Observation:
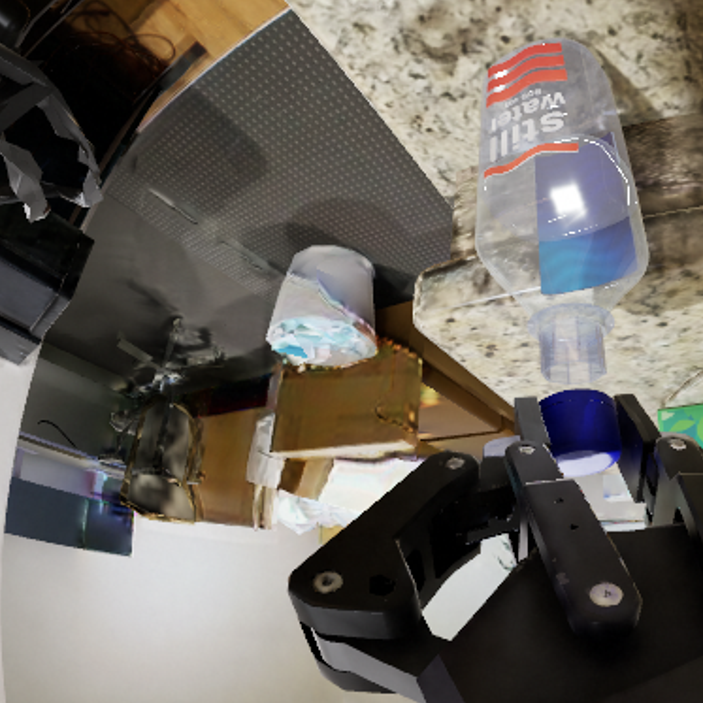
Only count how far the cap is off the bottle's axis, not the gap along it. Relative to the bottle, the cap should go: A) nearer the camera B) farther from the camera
A
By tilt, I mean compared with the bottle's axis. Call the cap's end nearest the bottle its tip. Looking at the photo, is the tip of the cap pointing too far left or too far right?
It's pointing too far left.
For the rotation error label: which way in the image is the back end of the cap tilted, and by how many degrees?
Right, 3.0°
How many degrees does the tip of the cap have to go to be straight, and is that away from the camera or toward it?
10.6°, toward the camera
